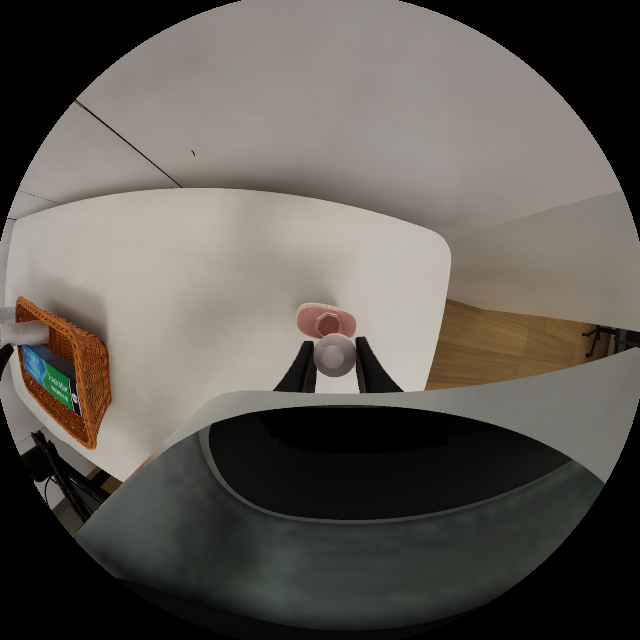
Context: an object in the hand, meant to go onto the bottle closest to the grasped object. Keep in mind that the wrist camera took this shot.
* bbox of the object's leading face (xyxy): [316, 332, 355, 371]
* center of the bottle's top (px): (330, 327)
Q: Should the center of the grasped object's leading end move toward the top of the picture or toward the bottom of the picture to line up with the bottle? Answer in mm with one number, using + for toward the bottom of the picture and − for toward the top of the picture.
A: -14
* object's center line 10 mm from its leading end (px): (334, 355)
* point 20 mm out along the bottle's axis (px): (333, 332)
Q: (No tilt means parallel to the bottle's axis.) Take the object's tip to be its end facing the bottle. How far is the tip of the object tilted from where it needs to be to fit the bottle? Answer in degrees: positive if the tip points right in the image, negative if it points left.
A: +10°
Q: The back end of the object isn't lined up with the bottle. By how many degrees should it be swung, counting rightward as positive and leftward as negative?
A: +10°
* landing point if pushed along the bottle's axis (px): (333, 348)
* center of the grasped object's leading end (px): (335, 352)
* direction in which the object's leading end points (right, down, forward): [0.12, -0.03, 0.99]
